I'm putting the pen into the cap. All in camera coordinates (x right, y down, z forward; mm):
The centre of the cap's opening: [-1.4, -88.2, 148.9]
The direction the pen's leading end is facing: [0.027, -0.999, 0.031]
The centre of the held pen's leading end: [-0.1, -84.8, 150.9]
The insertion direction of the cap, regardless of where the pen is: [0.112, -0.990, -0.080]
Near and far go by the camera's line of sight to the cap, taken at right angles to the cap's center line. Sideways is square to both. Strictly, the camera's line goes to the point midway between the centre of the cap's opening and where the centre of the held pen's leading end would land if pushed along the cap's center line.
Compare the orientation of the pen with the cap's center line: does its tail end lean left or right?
Right
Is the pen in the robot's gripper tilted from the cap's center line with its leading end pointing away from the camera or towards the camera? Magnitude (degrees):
7° away
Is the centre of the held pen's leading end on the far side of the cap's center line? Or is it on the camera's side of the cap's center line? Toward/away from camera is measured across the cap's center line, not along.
Far side
